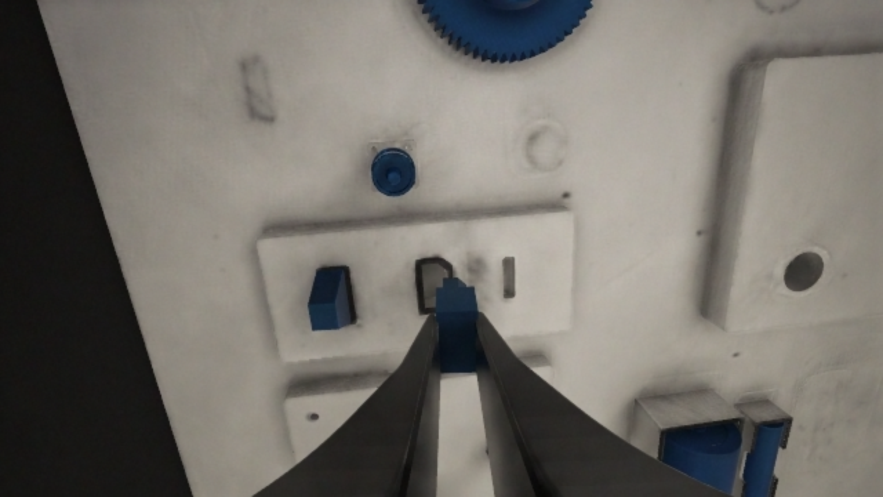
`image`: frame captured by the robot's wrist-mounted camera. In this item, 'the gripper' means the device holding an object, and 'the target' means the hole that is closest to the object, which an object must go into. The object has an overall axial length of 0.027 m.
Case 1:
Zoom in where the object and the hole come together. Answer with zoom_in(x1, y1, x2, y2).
zoom_in(360, 220, 510, 370)
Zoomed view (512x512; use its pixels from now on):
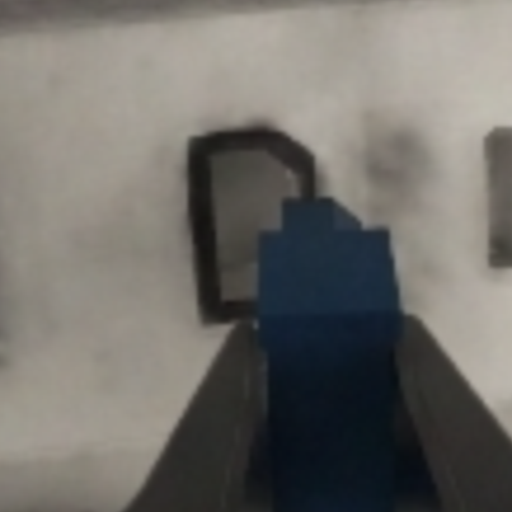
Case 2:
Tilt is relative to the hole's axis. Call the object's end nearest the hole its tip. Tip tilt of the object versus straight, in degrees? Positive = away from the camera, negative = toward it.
-2°
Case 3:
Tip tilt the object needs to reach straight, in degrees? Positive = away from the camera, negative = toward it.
+2°
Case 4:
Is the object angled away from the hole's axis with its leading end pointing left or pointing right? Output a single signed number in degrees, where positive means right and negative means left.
+8
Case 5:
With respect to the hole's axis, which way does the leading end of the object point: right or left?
right
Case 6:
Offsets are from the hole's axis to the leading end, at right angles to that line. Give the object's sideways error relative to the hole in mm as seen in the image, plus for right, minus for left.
+5 mm
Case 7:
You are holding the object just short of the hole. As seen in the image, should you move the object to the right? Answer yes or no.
No
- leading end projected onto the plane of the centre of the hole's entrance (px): (304, 218)
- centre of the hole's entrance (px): (257, 225)
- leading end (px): (323, 270)
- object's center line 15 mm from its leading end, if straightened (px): (347, 338)
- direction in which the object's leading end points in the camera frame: [0.00, -0.37, 0.93]
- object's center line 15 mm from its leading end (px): (328, 348)
